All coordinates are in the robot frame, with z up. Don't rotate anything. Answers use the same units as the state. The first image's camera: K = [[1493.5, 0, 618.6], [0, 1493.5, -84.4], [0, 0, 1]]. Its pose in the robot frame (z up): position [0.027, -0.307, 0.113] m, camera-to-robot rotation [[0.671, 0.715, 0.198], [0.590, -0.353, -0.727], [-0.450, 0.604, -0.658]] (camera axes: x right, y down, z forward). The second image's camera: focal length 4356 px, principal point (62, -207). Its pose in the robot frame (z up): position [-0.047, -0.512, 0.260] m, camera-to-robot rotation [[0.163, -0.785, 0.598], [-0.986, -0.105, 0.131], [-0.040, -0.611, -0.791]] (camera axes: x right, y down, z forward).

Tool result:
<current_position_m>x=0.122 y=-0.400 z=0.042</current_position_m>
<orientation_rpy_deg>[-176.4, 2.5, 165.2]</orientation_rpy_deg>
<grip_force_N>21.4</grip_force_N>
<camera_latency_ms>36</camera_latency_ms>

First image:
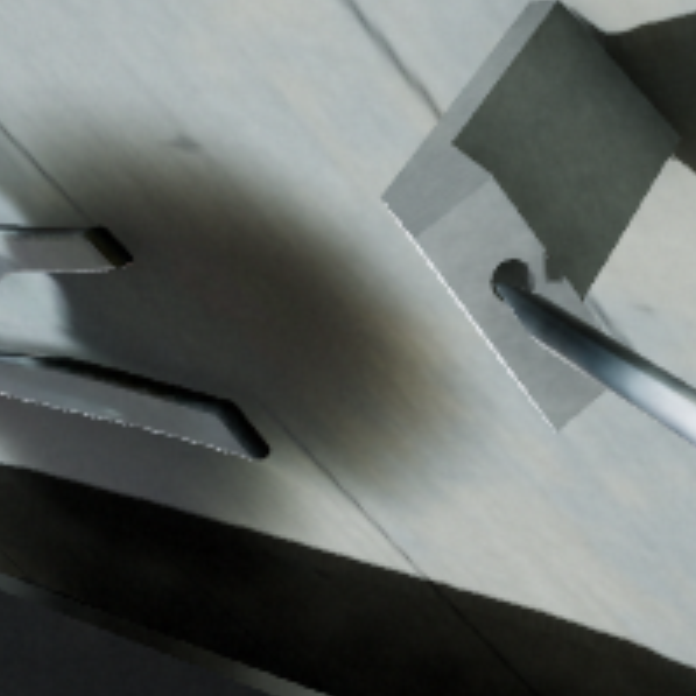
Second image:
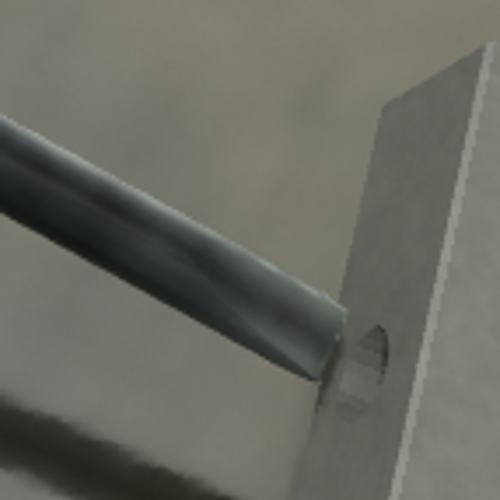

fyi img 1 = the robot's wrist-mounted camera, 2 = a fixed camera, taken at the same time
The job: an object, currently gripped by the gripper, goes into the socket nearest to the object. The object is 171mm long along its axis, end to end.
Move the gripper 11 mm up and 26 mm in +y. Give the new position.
x=0.122 y=-0.374 z=0.053
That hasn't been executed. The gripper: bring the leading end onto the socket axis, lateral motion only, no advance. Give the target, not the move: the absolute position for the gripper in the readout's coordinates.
x=0.122 y=-0.399 z=0.040
